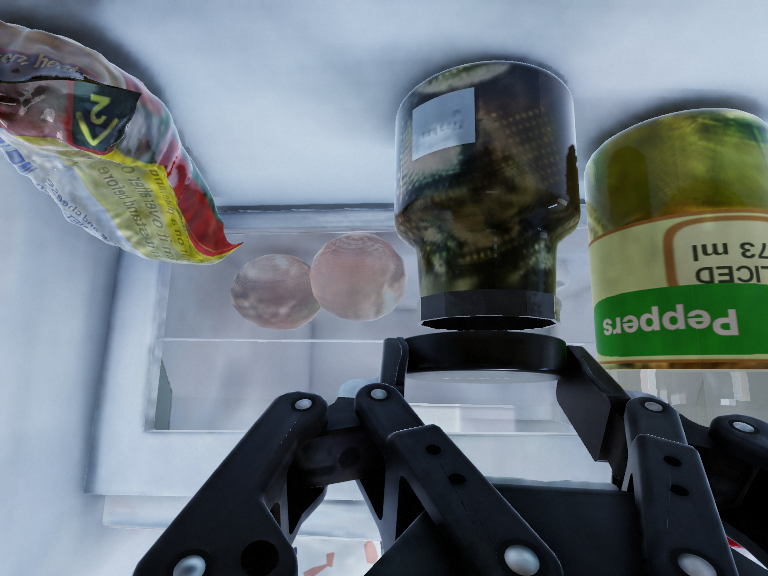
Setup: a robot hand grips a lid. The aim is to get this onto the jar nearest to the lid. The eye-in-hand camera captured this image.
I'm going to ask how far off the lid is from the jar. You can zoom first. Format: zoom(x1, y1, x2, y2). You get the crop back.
zoom(320, 220, 580, 480)
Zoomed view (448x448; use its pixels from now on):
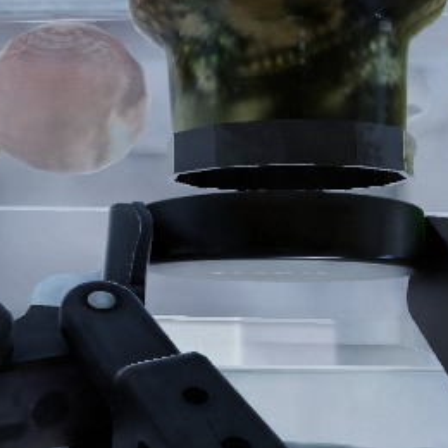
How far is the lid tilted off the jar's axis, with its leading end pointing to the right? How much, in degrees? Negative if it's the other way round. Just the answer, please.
0
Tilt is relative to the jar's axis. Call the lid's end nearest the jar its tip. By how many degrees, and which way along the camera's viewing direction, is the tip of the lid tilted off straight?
4° away from the camera
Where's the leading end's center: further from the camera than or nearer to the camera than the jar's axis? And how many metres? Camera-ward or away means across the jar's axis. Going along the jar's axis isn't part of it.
Can't tell exactly from this view: probably between 0.0110 m nearer and 0.0030 m further. I'd look again from closer, or from another side.
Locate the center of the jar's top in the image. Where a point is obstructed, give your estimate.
(286, 180)
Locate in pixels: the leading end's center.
(273, 214)
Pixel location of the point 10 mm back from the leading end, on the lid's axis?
(275, 262)
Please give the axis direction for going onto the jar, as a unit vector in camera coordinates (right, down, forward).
[0.02, -0.98, 0.19]
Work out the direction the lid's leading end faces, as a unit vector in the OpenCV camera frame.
[0.03, -0.96, 0.27]
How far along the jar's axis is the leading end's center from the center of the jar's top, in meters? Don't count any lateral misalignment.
0.0080 m
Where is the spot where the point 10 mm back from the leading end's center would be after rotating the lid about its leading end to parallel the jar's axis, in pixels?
(274, 263)
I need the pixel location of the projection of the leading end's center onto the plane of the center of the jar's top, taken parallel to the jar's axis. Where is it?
(272, 176)
